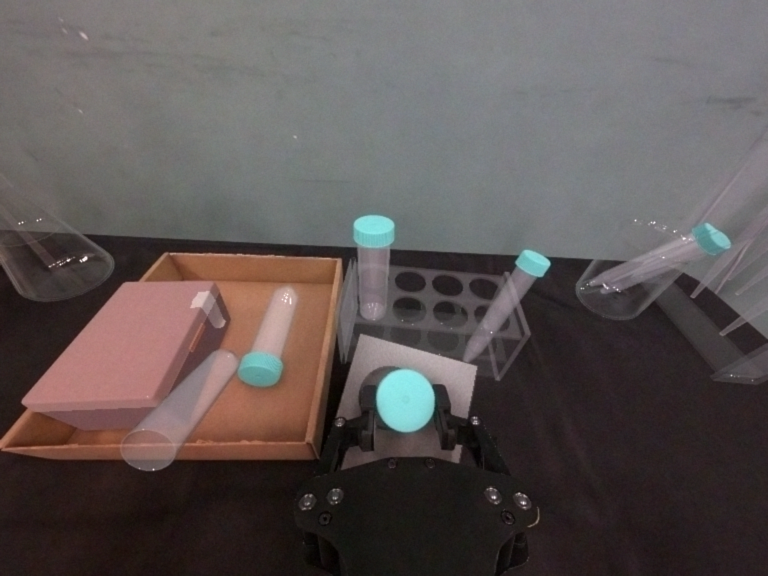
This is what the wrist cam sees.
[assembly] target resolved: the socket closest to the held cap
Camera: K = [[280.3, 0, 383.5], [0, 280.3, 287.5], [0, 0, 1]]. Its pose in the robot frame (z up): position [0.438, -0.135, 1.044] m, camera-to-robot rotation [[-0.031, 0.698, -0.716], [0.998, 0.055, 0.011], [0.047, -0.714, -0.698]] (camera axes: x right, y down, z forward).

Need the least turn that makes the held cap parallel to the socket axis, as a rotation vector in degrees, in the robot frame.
[-1, 7, 1]
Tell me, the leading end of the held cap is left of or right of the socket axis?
right
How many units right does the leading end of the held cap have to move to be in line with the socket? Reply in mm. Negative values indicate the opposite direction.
-9
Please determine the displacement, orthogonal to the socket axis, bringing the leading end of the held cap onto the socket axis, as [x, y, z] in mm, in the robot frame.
[1.3, -8.9, -0.9]
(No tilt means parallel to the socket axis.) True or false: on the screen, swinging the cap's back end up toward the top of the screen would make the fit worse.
True
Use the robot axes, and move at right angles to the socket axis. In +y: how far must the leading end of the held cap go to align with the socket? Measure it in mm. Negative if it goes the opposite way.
-9
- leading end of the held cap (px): (404, 398)
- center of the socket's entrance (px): (389, 397)
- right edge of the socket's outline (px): (419, 397)
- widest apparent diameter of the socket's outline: 65 px
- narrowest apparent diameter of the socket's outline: 61 px
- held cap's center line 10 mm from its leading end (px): (405, 399)
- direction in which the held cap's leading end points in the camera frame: [0.01, 0.33, 0.94]
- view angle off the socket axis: 9 degrees
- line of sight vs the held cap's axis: 4 degrees
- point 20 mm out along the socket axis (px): (390, 403)
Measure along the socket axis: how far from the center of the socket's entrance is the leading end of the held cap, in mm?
Unclear from nearly end-on: about 8 to 29 mm. A look from the side would settle it.
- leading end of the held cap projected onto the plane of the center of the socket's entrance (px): (402, 395)
